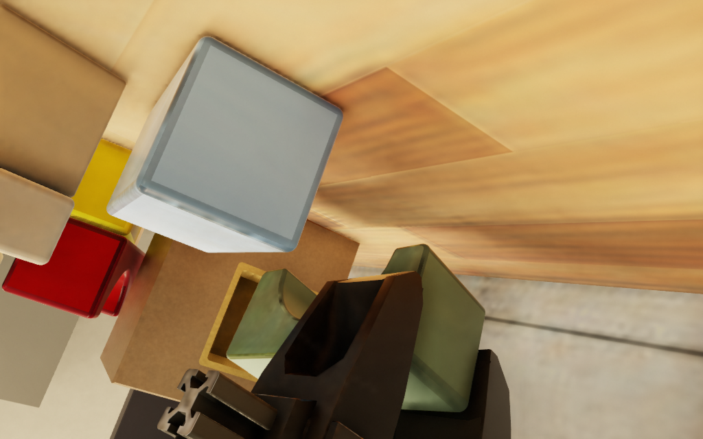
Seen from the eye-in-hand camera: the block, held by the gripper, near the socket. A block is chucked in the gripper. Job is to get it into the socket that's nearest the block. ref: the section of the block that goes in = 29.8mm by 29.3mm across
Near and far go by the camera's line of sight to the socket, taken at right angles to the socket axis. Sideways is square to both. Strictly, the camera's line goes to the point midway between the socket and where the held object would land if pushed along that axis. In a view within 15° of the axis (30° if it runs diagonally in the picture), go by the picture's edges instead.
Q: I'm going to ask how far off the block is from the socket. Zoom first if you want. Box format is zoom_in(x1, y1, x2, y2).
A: zoom_in(90, 29, 500, 439)
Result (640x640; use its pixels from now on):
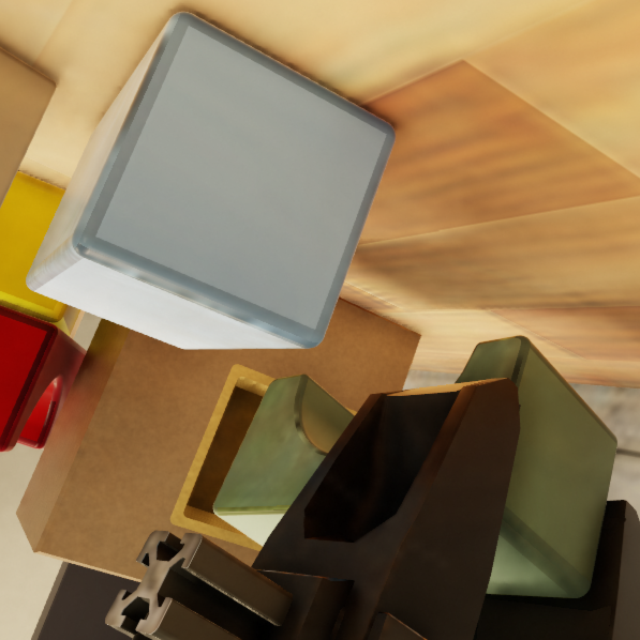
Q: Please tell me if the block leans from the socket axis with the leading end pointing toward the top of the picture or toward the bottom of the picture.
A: Down
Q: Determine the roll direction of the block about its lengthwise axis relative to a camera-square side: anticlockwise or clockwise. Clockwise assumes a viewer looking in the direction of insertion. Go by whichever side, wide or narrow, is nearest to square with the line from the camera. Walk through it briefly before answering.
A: Across its leading end, its midline runs from (264, 550) to (318, 418)
Square to the camera, that would run from (295, 558) to (289, 407)
So it's rolled about 32° clockwise
So: Clockwise
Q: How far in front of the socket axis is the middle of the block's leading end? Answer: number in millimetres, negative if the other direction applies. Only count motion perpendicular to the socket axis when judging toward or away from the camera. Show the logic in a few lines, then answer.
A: Leading end at (292, 481), socket at (277, 467)
Gap along the axis ≈ 28.6 mm
Pushed straight in, it lands at (247, 464)
Its miss has a component of 28.5 px toward the viewer
Scale that way ≈ 4.22 px/mm
Offset = 28.5 / 4.22 = 6.8 mm
So: +6.8
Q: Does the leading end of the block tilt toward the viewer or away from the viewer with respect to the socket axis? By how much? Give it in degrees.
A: Toward, 17°
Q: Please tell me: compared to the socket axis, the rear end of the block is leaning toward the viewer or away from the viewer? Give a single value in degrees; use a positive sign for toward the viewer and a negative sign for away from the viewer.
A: -17
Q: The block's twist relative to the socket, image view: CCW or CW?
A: CW
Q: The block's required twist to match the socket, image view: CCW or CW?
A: CCW
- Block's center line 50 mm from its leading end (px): (504, 467)
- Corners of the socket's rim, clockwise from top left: (238, 374), (362, 424), (314, 557), (181, 516)
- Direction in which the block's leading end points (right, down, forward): [-0.75, 0.18, 0.64]
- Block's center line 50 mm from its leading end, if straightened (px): (414, 527)
